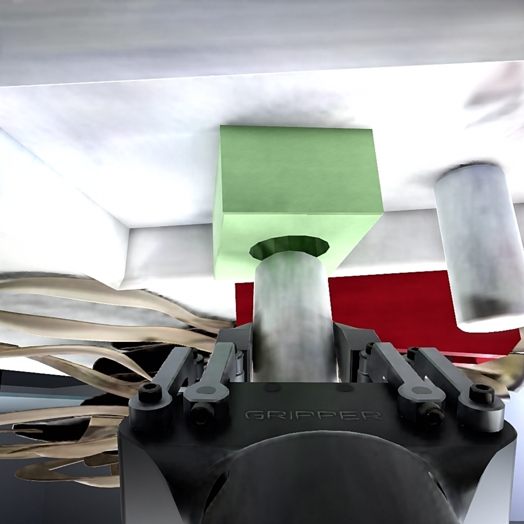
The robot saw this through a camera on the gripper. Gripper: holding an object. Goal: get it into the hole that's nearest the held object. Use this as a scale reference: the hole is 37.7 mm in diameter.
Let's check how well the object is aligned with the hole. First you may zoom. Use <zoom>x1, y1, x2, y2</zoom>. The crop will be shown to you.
<zoom>160, 180, 400, 420</zoom>
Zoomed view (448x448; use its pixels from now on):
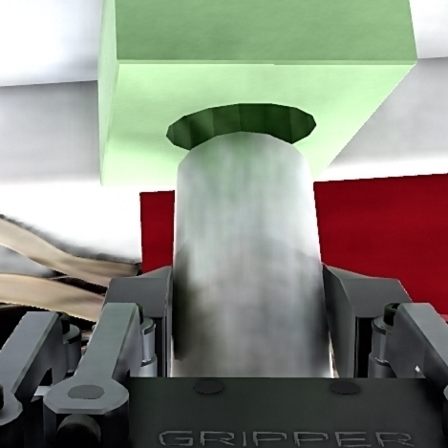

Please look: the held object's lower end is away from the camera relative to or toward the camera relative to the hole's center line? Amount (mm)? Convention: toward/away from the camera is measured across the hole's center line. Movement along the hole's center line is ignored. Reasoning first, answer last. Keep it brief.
Leading end at [243, 173], hole at [241, 130]
Gap along the axis ≈ 7.4 mm
Pushed straight in, it lands at [241, 147]
Its miss has a component of 16.3 px away from the camera
Scale that way ≈ 1.25 px/mm
Offset = 16.3 / 1.25 = 13.0 mm
Answer: Away, 13.0 mm

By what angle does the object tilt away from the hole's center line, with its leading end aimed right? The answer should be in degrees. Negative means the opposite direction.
1

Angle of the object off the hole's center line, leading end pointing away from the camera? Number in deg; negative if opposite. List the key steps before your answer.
If it were straight, the object would be seen about 73° from end-on
It's seen about 48° from end-on
Its tail end leans 73 - 48 = 25° toward the camera, so its leading end points away from the camera
Answer: 25
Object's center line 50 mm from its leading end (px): [249, 336]
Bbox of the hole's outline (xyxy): [165, 103, 316, 154]
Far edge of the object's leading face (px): [245, 214]
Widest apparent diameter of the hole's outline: 151 px
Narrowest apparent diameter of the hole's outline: 51 px
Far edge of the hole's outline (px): [242, 154]
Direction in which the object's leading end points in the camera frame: [0.01, -0.73, 0.68]
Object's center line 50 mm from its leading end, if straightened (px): [257, 365]
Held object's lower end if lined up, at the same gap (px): [243, 158]
